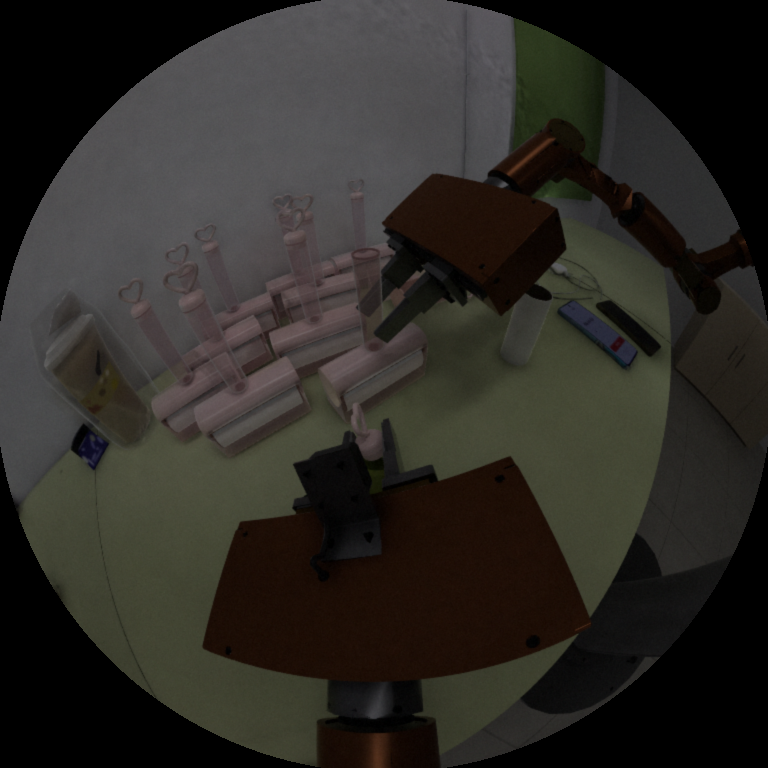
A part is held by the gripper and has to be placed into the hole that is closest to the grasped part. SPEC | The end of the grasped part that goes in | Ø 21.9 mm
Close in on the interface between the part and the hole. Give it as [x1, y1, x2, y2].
[320, 400, 440, 520]
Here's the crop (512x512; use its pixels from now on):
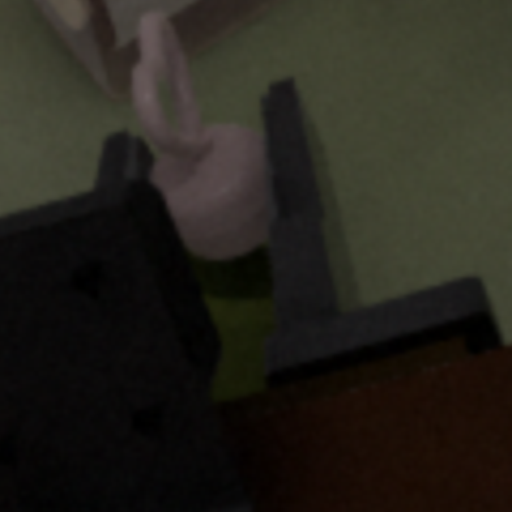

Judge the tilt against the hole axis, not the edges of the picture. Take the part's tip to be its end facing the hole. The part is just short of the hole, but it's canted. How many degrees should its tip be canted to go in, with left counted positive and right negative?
+22°

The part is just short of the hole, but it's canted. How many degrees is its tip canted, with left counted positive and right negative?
-22°

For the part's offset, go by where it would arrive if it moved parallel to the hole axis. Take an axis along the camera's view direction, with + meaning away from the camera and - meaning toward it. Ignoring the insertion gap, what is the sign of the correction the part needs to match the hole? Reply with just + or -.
+

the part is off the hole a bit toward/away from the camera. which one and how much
toward, 3 mm

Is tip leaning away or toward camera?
away

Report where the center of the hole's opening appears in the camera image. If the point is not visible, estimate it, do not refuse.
(239,270)

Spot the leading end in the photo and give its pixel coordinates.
(234,221)

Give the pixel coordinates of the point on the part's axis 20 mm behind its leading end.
(189,136)

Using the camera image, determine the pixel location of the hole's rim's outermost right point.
(303,271)

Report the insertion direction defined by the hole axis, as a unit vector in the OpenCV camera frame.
[-0.02, 0.98, 0.17]

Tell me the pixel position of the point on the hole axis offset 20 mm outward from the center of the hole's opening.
(240,168)

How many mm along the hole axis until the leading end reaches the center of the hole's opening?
11 mm

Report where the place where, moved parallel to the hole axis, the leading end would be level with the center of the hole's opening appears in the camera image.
(233,278)
